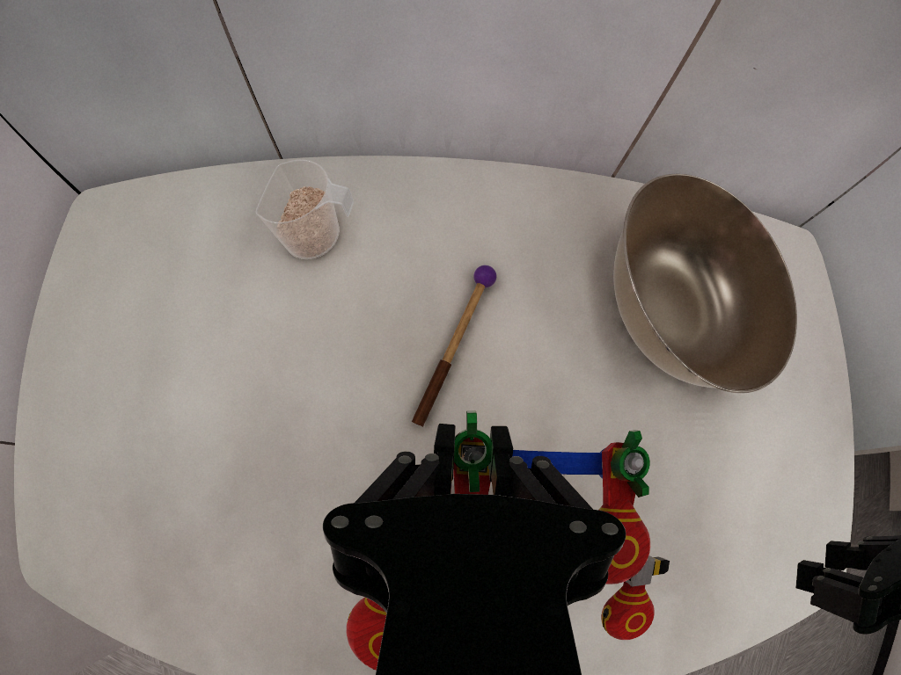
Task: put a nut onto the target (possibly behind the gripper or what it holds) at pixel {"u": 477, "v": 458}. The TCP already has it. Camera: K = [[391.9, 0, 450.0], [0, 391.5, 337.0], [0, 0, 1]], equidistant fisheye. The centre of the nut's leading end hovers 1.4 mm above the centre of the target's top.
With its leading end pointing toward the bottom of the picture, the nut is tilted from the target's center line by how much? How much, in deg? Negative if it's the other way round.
-5
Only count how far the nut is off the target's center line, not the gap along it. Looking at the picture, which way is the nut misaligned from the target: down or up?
Up
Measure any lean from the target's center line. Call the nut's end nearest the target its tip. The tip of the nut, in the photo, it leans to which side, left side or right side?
right
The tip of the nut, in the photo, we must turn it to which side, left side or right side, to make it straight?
left
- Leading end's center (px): x=471, y=448
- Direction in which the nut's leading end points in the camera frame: [0.01, 0.18, 0.98]
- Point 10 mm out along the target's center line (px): x=480, y=459
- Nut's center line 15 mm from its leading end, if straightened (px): x=475, y=448
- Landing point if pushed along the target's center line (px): x=471, y=448
